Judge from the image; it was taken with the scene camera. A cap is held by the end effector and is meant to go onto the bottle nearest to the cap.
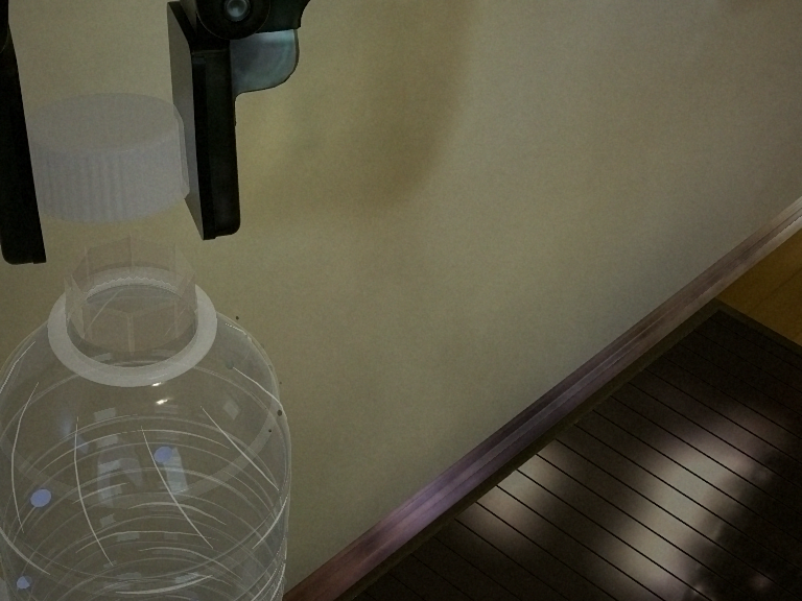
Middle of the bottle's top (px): (130, 273)
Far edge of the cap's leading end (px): (109, 157)
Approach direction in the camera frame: [-0.09, 0.72, 0.68]
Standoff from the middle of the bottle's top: 16.0 mm
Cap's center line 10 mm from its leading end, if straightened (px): (107, 144)
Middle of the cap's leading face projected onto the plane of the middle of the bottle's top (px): (115, 255)

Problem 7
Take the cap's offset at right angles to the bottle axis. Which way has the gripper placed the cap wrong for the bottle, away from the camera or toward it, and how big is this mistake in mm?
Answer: Away from the camera, 5.4 mm.

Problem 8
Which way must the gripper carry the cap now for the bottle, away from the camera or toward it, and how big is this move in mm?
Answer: Toward the camera, 5.4 mm.

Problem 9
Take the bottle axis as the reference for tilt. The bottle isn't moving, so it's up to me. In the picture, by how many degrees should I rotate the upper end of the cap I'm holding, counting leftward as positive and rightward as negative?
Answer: -2°

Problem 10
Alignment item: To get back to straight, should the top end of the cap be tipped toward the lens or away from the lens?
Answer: The top end should be tipped 15° toward the lens.

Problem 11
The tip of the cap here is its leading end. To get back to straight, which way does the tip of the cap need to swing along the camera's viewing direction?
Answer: Away from the camera
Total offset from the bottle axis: 6.0 mm
